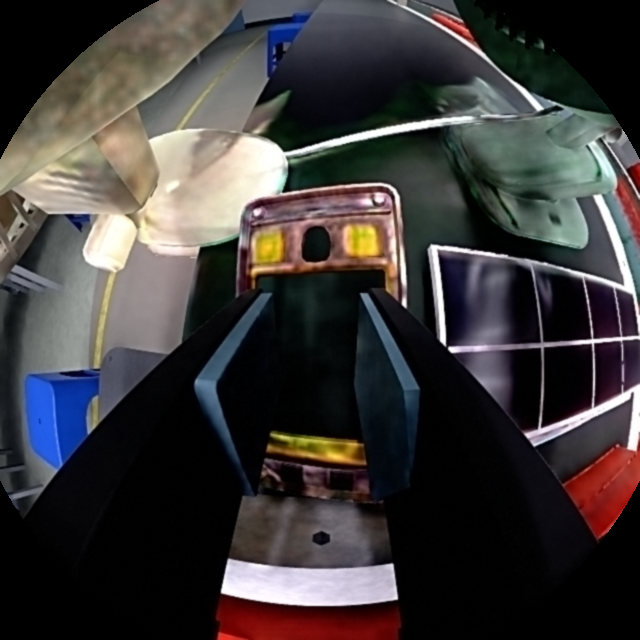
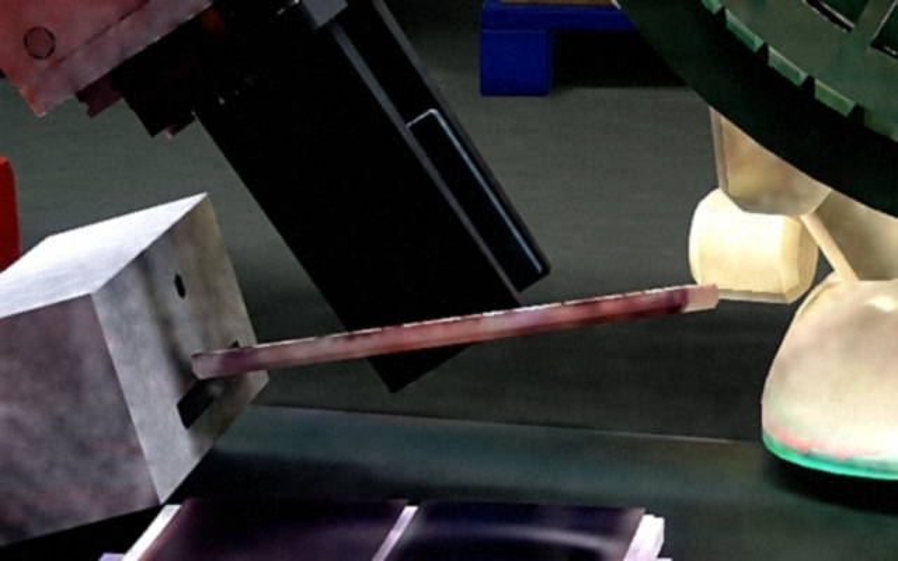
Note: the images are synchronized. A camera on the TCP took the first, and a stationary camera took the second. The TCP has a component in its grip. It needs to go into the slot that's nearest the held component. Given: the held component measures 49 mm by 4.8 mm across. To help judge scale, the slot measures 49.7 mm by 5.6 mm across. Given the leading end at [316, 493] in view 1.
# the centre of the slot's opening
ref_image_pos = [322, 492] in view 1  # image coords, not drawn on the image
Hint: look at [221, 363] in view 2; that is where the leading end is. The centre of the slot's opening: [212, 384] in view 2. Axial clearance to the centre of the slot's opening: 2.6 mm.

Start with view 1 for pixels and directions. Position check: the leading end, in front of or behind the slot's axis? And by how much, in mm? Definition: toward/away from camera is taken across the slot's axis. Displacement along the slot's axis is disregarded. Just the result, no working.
3.0 mm in front
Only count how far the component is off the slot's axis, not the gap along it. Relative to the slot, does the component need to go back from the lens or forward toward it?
Back from the lens, 3.0 mm.
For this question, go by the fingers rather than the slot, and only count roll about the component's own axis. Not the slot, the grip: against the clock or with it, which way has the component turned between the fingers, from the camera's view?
with
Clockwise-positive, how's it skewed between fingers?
+13°
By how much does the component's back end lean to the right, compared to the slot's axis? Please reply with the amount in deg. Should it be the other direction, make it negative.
1
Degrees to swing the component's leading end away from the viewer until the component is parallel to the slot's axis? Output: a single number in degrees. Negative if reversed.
7
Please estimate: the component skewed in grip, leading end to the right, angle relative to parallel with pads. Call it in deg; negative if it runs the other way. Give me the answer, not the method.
0
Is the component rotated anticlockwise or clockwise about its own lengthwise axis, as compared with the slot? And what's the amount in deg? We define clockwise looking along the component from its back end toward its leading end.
13° clockwise
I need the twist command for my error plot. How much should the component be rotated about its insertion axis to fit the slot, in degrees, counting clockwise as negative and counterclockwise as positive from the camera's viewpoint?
13°
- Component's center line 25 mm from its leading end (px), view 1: [315, 428]
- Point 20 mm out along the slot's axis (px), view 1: [321, 448]
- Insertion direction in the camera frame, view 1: [0.01, 0.99, 0.11]
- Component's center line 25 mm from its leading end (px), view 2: [344, 346]
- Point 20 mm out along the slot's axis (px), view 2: [307, 358]
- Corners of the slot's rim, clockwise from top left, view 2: [237, 338], [245, 364], [185, 432], [175, 404]
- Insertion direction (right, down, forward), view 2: [-0.94, 0.25, 0.23]
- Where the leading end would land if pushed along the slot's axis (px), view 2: [209, 366]
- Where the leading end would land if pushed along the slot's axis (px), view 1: [316, 498]
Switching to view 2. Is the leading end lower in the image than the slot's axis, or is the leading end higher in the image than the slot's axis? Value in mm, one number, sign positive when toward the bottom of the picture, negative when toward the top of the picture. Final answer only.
-3.4
